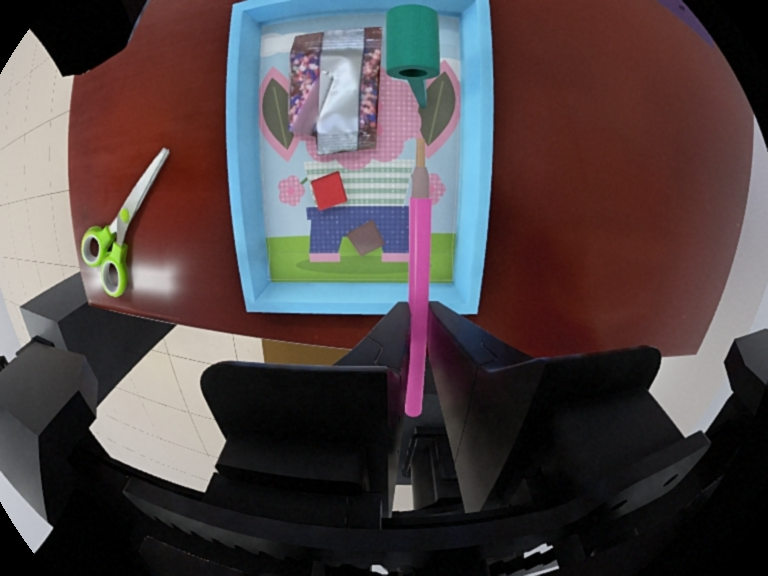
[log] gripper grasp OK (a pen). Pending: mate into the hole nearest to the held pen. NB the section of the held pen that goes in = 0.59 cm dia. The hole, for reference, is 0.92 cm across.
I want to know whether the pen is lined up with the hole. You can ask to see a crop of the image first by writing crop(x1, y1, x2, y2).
crop(310, 30, 510, 230)
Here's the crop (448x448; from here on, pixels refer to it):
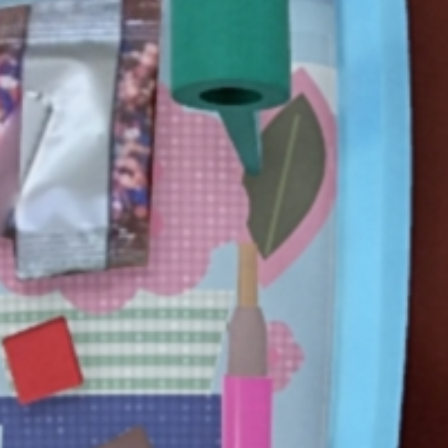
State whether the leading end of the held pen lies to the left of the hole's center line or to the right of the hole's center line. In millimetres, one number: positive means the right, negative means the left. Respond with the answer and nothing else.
2
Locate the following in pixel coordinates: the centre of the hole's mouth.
(230, 96)
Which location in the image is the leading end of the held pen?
(247, 243)
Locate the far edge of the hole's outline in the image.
(231, 105)
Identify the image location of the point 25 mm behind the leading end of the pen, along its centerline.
(247, 417)
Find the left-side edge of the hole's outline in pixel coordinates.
(198, 96)
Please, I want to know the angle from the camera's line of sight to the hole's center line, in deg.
72°
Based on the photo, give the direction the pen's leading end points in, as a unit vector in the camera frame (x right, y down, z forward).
[-0.01, -0.93, -0.37]
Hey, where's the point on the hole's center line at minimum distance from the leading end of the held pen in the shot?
(231, 245)
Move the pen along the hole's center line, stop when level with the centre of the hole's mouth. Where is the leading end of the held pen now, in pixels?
(246, 91)
